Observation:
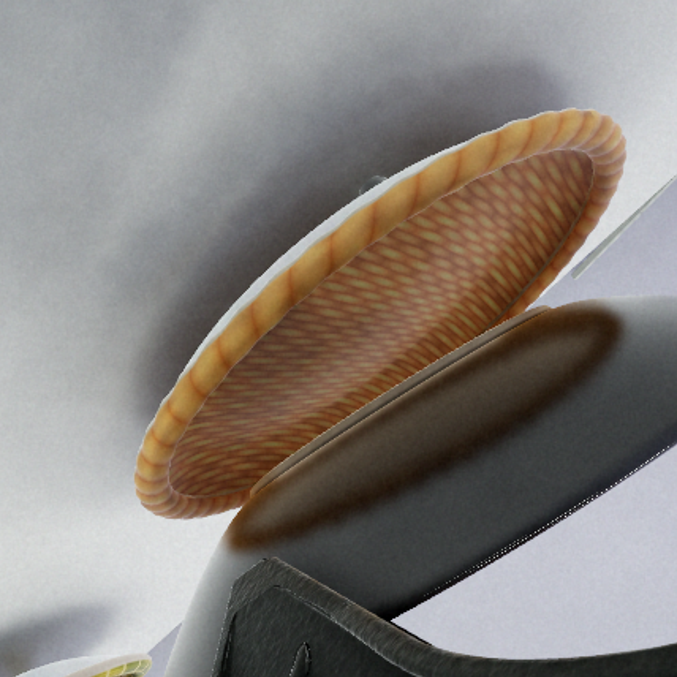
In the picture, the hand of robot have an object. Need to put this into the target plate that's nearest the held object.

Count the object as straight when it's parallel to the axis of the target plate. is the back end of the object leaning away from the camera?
yes

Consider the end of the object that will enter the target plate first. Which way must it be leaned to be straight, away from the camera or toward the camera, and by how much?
Away from the camera, 8°

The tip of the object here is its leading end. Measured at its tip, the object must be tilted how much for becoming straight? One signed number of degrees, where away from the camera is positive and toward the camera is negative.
+8°

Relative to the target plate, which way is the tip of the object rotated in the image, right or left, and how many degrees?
Right, 5 degrees

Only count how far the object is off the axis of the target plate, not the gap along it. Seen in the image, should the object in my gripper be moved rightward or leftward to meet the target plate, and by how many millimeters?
Rightward, 7 mm

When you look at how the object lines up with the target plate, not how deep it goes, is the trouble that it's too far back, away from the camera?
No
